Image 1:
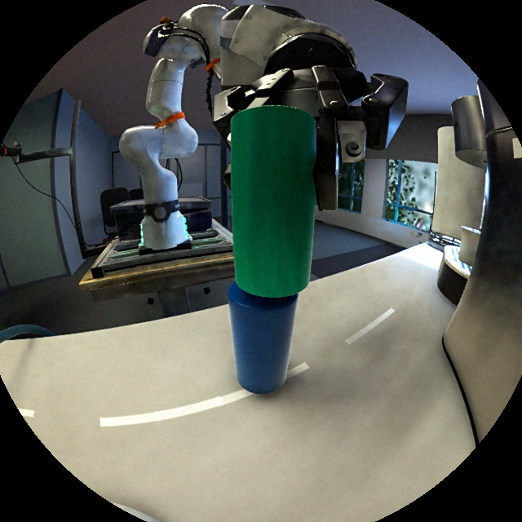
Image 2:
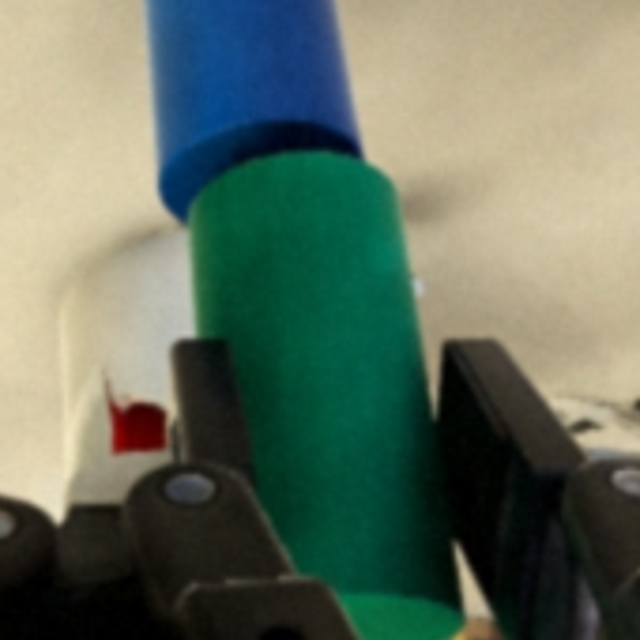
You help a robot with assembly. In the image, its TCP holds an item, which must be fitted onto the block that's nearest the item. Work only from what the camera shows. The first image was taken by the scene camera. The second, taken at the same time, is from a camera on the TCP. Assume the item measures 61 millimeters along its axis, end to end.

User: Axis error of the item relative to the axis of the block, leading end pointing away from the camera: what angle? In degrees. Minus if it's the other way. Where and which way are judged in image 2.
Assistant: 0
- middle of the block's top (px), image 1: [263, 288]
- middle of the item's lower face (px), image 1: [272, 278]
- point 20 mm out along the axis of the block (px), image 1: [264, 242]
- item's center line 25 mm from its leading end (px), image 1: [273, 216]
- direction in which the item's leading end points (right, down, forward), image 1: [0.01, 0.93, 0.36]
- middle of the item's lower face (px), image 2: [292, 212]
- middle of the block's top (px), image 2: [261, 183]
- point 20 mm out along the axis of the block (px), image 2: [276, 305]
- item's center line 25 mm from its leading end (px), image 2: [310, 369]
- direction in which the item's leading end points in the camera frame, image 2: [-0.03, -0.88, 0.48]
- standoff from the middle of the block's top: 5.3 mm
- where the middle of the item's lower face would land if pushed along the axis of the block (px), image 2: [288, 180]
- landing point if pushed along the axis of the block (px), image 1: [271, 290]
